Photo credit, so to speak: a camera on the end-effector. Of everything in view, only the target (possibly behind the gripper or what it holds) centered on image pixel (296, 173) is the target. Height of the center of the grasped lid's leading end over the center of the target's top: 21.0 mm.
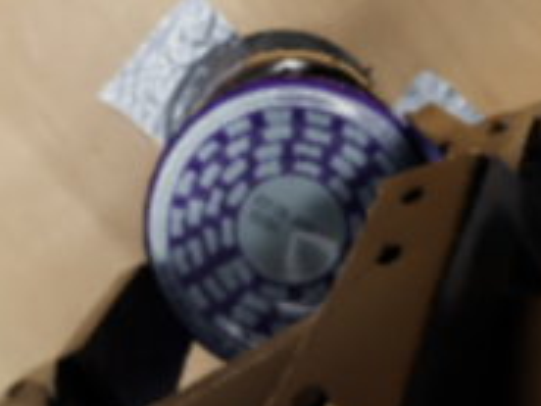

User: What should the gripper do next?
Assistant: Tilt the grasped lid's tail end 6.7° to the right, pivoting on its leading end. Move the grasped lid 2.2 mm to the right and 8.1 mm toward the top of the picture. Then push it straight on.
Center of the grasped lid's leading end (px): (293, 221)
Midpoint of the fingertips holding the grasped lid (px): (297, 220)
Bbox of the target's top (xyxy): [184, 61, 408, 283]
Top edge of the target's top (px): (296, 59)
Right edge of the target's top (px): (409, 172)
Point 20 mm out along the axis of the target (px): (302, 185)
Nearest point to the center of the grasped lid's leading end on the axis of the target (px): (302, 185)
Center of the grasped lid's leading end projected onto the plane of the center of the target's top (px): (288, 203)
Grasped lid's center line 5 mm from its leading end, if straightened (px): (294, 226)
